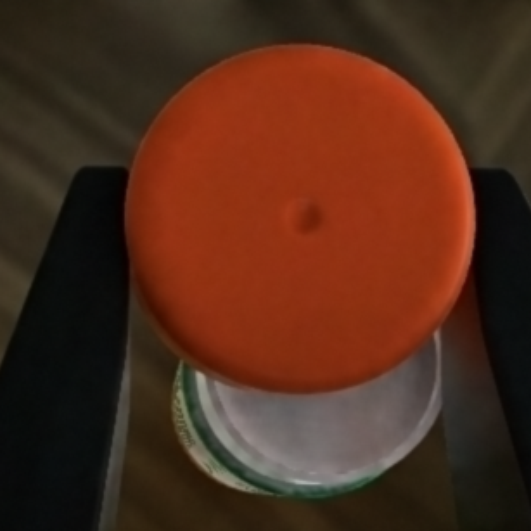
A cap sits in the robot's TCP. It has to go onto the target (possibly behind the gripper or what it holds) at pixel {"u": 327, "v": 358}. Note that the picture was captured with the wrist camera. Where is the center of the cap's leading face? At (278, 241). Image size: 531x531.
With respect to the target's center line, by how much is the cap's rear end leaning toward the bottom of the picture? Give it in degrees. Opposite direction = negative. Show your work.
Leading end at (278, 241)
20 mm back along its center line: (299, 219)
If it were straight, that would be at (299, 203)
The difference has a component of 16.4 px toward the bottom of the picture
At about 13.5 px/mm, that's 16.4 / 13.5 = 1.2 mm
Its rear end leans asin(1.2 / 20) = 3° that way, so its leading end points toward the top of the picture
So: 3
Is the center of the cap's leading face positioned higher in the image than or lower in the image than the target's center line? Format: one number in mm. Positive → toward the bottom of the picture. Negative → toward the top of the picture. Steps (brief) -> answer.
Leading end at (278, 241), target at (327, 358)
Gap along the axis ≈ 13.7 mm
Pushed straight on, it lands at (266, 261)
Its miss has a component of 96.3 px toward the top of the picture
Scale that way ≈ 10.79 px/mm
Offset = 96.3 / 10.79 = 8.9 mm
So: -8.9
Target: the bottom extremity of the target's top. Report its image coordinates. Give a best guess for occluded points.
(328, 484)
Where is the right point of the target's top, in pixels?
(451, 358)
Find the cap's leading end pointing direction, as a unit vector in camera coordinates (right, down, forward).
[-0.07, 0.09, 0.99]
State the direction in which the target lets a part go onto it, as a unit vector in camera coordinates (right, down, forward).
[-0.07, 0.15, 0.99]
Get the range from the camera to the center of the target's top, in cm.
15.8 cm
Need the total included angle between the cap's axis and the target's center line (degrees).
3°
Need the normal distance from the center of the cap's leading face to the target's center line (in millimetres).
10.5 mm
